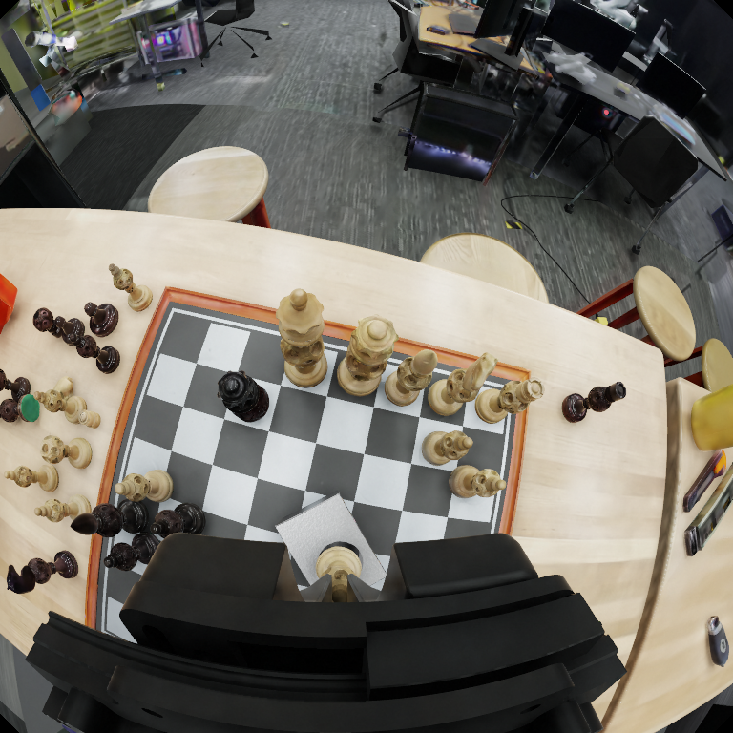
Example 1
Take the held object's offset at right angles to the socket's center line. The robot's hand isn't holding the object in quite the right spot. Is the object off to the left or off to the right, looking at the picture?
It's off to the left.
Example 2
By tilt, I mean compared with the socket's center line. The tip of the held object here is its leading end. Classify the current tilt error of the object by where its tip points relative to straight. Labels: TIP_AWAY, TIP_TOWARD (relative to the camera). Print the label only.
TIP_AWAY
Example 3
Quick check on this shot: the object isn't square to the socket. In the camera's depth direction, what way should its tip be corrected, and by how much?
Toward the camera, 4°
